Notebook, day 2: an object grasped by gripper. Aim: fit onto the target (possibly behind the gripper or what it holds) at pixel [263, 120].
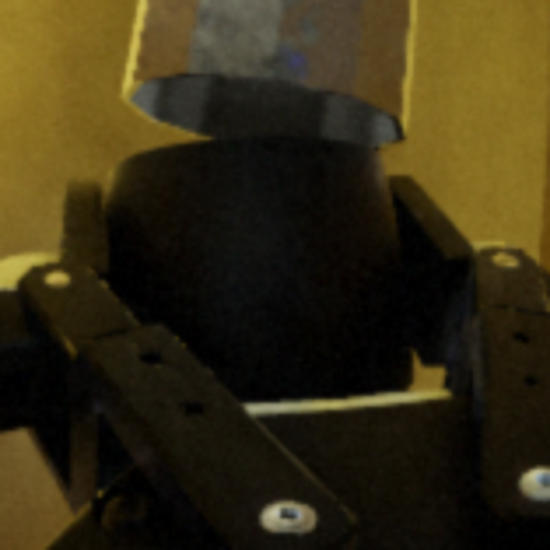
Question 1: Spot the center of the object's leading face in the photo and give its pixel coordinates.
(246,165)
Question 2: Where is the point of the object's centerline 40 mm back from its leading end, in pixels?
(253,381)
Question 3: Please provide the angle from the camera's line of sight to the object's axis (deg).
79°
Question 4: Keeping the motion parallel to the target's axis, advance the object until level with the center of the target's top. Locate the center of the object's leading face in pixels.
(250,136)
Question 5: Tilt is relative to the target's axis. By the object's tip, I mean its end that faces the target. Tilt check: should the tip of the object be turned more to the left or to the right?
right
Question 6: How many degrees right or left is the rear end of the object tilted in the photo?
11° right.
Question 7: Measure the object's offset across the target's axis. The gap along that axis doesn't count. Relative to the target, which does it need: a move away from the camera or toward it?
toward
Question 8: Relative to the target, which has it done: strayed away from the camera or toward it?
away
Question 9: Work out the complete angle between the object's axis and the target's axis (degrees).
11°
